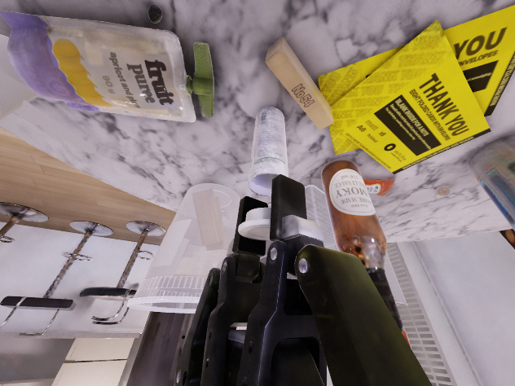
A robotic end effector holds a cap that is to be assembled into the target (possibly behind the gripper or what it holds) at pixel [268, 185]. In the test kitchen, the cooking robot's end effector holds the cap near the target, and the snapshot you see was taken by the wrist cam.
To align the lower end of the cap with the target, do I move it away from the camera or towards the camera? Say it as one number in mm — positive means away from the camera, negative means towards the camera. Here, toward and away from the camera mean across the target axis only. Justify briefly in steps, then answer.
Leading end at [267, 215], target at [268, 185]
Gap along the axis ≈ 23.9 mm
Pushed straight in, it lands at [268, 184]
Its miss has a component of 0.5 px towards the camera
Scale that way ≈ 0.79 px/mm
Offset = 0.5 / 0.79 = 0.6 mm
Final answer: +0.6
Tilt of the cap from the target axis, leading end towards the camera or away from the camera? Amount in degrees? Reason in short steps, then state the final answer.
Leading end at [267, 215]
10 mm back along its center line: [267, 232]
If it were straight, that would be at [267, 231]
The difference has a component of 0.7 px away from the camera
At about 0.66 px/mm, that's 0.7 / 0.66 = 1.1 mm
Its tail end leans asin(1.1 / 10) = 6° that way, so its leading end points towards the camera
Final answer: Towards, 6°
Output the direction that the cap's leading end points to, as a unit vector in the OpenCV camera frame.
[0.01, -0.80, 0.61]
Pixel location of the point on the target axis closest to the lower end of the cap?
[267, 216]
